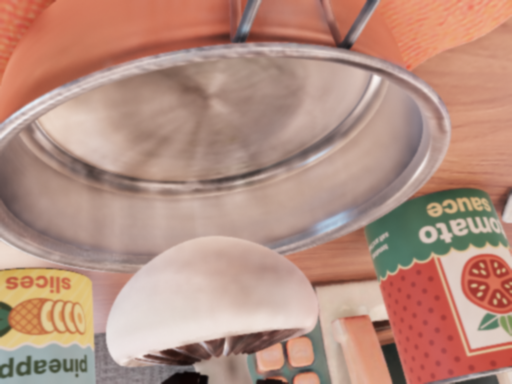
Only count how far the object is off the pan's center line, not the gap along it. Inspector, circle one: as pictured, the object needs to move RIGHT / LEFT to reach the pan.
Right
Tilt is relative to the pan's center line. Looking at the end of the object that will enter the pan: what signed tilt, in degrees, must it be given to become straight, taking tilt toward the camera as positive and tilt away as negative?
-3°
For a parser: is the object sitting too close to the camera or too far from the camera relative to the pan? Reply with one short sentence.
It is too far from the camera.
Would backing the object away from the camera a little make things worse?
Yes
